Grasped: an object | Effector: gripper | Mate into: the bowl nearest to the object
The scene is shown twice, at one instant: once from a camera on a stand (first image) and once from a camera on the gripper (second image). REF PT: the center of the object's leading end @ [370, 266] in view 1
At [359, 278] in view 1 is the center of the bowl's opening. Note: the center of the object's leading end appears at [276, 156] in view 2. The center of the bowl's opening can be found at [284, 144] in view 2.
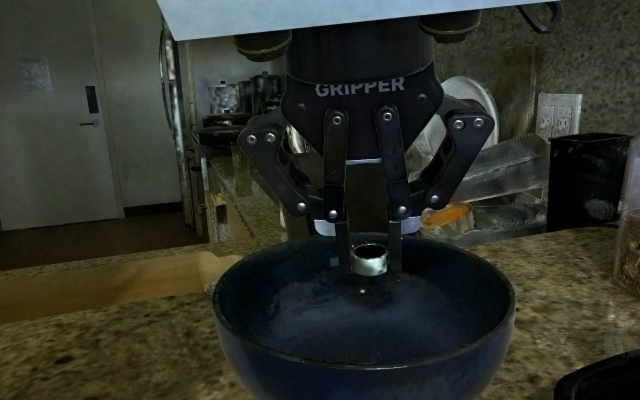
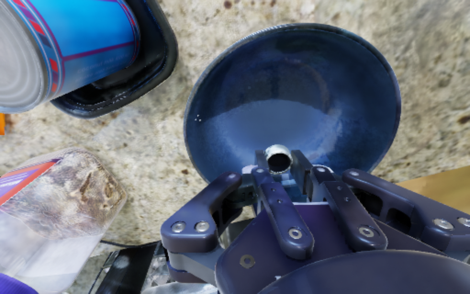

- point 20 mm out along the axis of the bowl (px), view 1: [359, 247]
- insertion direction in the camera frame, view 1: [0.04, 0.97, 0.25]
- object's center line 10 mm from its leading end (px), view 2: [278, 162]
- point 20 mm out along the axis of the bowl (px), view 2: [289, 159]
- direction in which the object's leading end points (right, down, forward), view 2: [0.01, -0.49, 0.87]
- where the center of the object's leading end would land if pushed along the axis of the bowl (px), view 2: [275, 153]
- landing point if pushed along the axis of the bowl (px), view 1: [370, 271]
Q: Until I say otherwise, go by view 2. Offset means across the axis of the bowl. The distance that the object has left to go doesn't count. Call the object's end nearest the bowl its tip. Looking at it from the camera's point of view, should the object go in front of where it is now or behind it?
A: front
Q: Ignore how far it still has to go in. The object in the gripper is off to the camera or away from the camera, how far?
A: Away from the camera, 7.5 mm.
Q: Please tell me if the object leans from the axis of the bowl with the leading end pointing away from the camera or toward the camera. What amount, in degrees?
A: away, 4°
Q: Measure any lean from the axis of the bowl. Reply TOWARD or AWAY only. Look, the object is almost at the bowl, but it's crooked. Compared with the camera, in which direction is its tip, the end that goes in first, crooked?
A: AWAY
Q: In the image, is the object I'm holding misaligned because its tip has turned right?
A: No
